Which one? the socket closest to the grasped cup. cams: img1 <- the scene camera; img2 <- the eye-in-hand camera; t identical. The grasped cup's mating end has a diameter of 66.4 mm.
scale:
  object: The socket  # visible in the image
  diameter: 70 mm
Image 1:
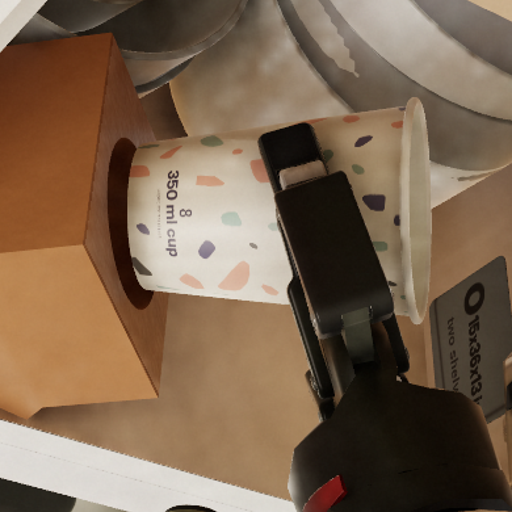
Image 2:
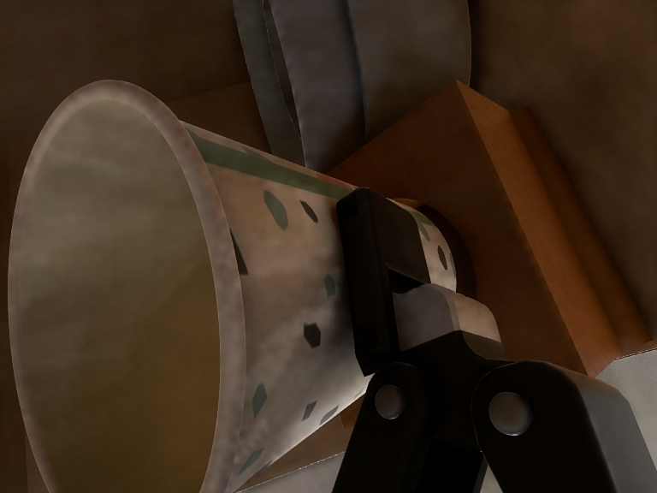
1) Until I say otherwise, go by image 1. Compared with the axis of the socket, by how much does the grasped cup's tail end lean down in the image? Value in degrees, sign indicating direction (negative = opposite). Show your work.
Leading end at (145, 216)
50 mm back along its center line: (267, 214)
If it were straight, that would be at (266, 203)
The difference has a component of 10.8 px down in the image
At about 2.51 px/mm, that's 10.8 / 2.51 = 4.3 mm
Its tail end leans asin(4.3 / 50) = 5° that way, so its leading end points up in the image
=> +5
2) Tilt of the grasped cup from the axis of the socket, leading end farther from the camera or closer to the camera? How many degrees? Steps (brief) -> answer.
If it were straight, the grasped cup would be seen about 75° from end-on
It's seen about 76° from end-on
Its tail end leans 76 - 75 = 1° farther from the camera, so its leading end points closer to the camera
=> 1° closer
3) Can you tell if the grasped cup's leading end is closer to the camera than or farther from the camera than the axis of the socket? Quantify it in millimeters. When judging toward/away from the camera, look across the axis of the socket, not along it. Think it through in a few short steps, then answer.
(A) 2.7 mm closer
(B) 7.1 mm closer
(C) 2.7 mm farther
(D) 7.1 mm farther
Image 1: leading end at (145, 216), socket at (133, 223)
Image 2: leading end at (383, 278), socket at (392, 286)
Let g be the gap along the axis, d the offset away from image 1's camera, and s the offset downward in image 1
s ≈ -2.3 mm
In image 1 it looks 5.2 mm out along the axis: 0.96 g + 0.27 d = 5.2
In image 2 it looks -3.5 mm across the axis (down is positive): -0.81 d + 0.58 s = -3.5
Solving: g = 4.7 mm, d = 2.7 mm
=> C
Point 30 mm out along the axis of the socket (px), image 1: (205, 216)
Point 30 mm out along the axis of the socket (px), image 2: (342, 292)
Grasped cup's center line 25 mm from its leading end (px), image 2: (346, 284)
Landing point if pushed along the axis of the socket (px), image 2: (390, 278)
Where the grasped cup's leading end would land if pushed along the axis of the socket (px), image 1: (134, 217)
